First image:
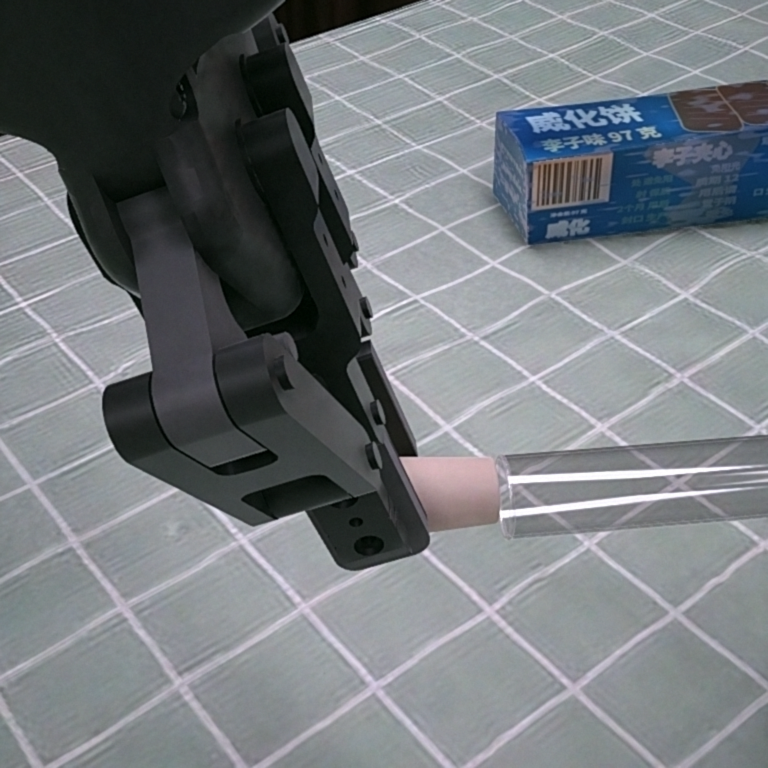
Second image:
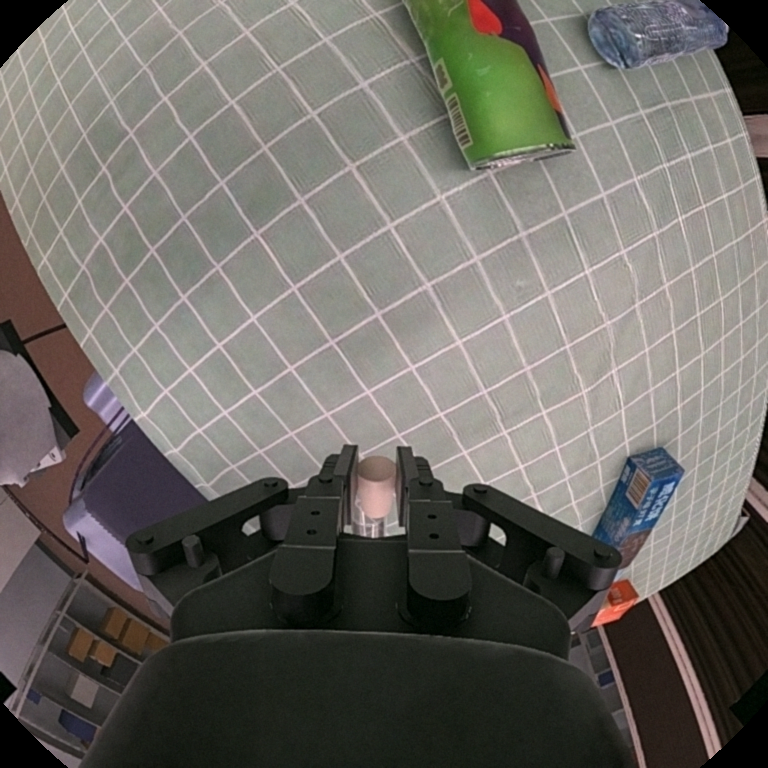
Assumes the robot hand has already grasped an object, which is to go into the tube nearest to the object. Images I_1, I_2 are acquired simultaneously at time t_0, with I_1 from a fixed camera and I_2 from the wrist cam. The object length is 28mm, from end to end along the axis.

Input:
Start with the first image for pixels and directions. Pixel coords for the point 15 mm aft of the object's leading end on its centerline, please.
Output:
(431, 494)
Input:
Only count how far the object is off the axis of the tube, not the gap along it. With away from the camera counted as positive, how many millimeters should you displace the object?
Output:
-4 mm
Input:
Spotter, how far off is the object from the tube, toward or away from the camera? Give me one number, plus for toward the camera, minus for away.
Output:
-4 mm
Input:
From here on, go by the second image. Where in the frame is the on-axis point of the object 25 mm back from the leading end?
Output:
(376, 472)
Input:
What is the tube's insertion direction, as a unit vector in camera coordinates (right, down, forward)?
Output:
[-0.01, 0.89, 0.47]
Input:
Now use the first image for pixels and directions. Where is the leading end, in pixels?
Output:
(495, 490)
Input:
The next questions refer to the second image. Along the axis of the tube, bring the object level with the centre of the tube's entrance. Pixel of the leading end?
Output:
(376, 508)
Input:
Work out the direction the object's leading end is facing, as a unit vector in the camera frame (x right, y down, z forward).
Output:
[-0.03, 0.88, 0.47]
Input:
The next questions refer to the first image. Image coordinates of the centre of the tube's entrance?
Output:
(501, 497)
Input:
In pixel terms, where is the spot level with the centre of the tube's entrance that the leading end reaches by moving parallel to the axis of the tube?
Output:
(498, 489)
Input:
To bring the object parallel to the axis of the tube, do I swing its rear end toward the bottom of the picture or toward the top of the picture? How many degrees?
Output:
down, 1 degree
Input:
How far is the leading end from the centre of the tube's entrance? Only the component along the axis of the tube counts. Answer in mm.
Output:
1 mm
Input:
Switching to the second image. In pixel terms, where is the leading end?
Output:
(376, 507)
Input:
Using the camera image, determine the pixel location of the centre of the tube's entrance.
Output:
(367, 510)
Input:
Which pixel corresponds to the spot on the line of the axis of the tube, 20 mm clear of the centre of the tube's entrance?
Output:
(367, 483)
